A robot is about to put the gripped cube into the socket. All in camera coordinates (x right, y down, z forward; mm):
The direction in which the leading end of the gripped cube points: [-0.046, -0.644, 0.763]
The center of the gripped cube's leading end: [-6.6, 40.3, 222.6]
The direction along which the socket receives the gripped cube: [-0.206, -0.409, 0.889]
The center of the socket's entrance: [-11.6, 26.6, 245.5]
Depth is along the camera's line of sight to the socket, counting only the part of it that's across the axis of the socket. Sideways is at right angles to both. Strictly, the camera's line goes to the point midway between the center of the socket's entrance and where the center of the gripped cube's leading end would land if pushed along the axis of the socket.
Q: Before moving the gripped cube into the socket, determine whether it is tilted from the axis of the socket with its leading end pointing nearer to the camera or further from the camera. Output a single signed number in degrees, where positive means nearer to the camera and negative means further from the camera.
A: 13
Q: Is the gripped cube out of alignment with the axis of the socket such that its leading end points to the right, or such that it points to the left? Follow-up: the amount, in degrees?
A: 12° right
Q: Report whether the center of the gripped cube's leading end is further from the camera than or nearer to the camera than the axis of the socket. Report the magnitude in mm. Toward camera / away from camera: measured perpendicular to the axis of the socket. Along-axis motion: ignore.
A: 2.7 mm further
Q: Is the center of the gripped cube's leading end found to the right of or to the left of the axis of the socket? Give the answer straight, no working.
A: Left
